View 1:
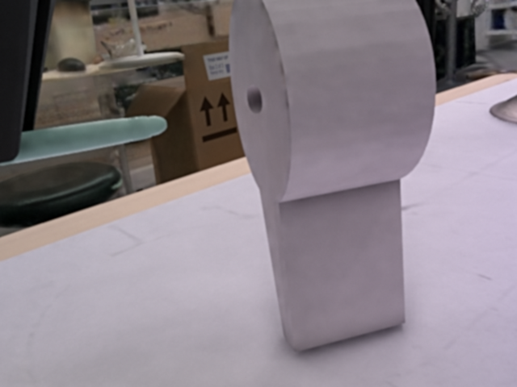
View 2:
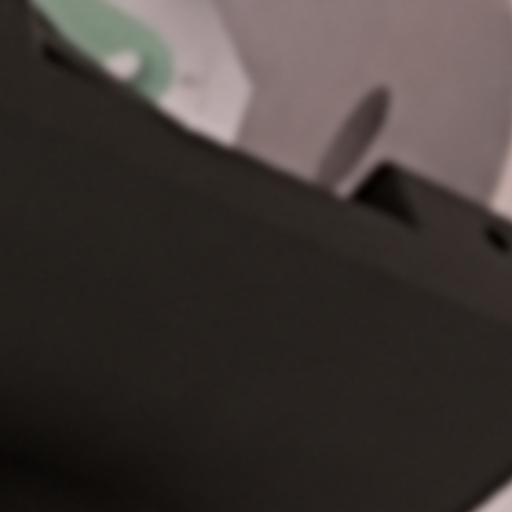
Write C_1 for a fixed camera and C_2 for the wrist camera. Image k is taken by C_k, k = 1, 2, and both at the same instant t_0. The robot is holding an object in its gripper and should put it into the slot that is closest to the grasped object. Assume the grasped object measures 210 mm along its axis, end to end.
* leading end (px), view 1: (166, 123)
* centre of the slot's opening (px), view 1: (254, 99)
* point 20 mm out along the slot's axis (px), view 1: (193, 108)
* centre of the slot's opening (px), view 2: (351, 141)
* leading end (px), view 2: (168, 87)
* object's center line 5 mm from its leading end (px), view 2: (139, 74)
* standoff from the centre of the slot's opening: 29.3 mm
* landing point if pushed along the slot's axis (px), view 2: (328, 153)
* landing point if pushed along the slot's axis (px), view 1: (258, 109)
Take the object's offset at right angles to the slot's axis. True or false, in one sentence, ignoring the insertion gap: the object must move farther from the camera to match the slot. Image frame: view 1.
True, it must move farther from the camera.
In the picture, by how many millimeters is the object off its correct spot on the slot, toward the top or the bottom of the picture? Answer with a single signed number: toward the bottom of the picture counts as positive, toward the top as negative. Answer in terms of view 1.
+3.4 mm
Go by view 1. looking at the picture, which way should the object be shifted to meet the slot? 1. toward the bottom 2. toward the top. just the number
2
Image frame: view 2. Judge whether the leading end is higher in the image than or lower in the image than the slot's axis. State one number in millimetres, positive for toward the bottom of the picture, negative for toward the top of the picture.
+3.0
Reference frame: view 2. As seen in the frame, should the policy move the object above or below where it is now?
Above
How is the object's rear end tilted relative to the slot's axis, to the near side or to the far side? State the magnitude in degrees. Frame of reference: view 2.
0°
